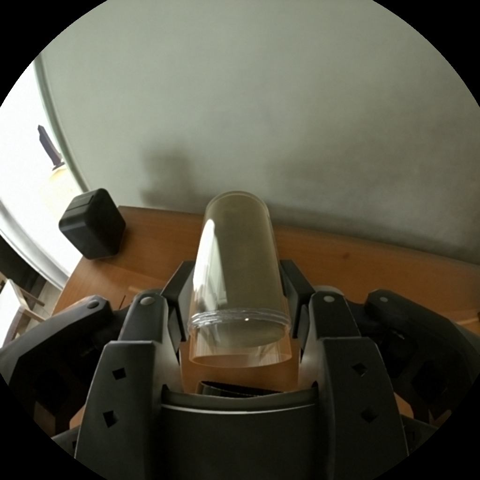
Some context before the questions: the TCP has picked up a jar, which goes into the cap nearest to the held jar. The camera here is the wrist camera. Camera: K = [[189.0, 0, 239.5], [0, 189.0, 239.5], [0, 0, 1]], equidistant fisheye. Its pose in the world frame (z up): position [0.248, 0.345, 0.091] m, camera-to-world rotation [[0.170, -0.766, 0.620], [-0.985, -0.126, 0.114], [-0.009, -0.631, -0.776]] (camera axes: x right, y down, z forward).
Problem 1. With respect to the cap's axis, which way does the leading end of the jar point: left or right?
right

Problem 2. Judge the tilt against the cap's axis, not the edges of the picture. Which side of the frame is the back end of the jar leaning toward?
Left

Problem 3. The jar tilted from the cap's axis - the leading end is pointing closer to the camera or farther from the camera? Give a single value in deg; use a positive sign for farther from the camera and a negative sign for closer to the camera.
-5

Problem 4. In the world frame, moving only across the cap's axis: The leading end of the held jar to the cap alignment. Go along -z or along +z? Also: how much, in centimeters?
Unclear from this view: probably between 3.20 cm -z and 1.00 cm -z. A closer look or another angle would help.

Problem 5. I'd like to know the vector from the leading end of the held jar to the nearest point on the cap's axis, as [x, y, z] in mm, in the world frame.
[-0.3, -4.3, -20.3]

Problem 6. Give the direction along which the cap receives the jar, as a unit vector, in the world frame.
[-1.00, 0.00, 0.01]

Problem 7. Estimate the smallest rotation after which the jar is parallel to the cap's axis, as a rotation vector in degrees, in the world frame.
[0, -5, -11]

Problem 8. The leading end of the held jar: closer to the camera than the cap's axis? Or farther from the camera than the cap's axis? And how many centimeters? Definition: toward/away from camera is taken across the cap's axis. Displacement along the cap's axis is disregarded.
Unclear from this view: somewhere between 2.60 cm closer and 0.30 cm closer. I'd look again from closer, or from another side.

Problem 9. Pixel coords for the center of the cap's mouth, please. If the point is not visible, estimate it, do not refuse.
(245, 389)

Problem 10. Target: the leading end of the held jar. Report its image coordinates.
(240, 362)

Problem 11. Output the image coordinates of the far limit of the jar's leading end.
(241, 367)

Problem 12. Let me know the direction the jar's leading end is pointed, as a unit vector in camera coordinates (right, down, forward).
[0.03, 0.71, -0.71]

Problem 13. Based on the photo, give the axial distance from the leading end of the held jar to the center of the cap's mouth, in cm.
1.27 cm

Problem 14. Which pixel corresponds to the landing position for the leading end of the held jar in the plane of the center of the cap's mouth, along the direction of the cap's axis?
(234, 392)
